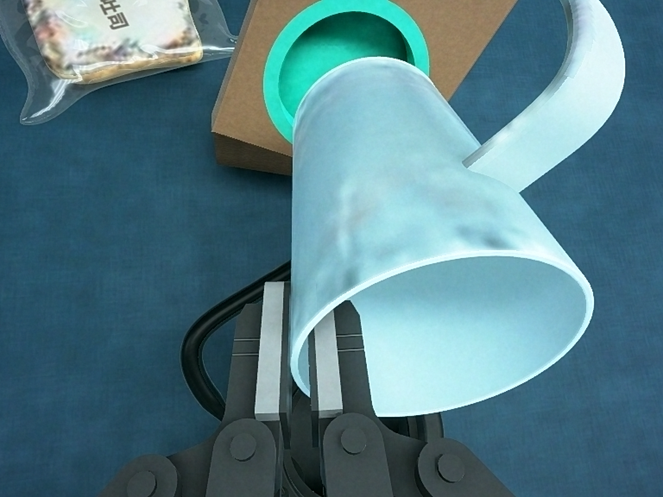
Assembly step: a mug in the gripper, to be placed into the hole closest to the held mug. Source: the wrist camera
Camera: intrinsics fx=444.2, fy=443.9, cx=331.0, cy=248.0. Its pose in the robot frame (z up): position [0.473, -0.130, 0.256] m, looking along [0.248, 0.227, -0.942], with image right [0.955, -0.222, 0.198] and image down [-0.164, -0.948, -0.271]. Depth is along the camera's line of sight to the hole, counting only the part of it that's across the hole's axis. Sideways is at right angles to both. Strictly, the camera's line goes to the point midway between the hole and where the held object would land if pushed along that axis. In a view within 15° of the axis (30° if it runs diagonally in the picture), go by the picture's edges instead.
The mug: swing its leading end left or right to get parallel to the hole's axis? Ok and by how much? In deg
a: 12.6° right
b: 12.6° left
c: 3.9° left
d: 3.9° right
c
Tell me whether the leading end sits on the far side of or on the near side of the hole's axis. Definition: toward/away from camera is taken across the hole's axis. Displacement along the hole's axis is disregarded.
far side
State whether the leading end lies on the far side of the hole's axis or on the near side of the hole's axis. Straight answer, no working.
far side
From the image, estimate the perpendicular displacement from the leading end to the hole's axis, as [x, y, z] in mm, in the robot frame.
[-1.4, 1.8, 2.9]
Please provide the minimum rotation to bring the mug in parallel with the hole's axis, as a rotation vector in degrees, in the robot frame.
[-1, 2, 3]
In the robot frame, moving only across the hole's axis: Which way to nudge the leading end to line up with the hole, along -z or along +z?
+z
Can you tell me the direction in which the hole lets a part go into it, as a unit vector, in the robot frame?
[0.11, 0.86, -0.50]
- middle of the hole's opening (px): (348, 86)
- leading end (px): (367, 131)
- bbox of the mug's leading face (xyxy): [292, 55, 442, 190]
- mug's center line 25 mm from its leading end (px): (379, 167)
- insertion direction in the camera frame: [-0.19, -0.70, 0.69]
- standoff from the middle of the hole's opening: 34.2 mm
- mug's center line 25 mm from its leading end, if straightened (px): (383, 165)
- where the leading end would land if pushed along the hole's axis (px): (350, 93)
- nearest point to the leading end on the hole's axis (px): (365, 124)
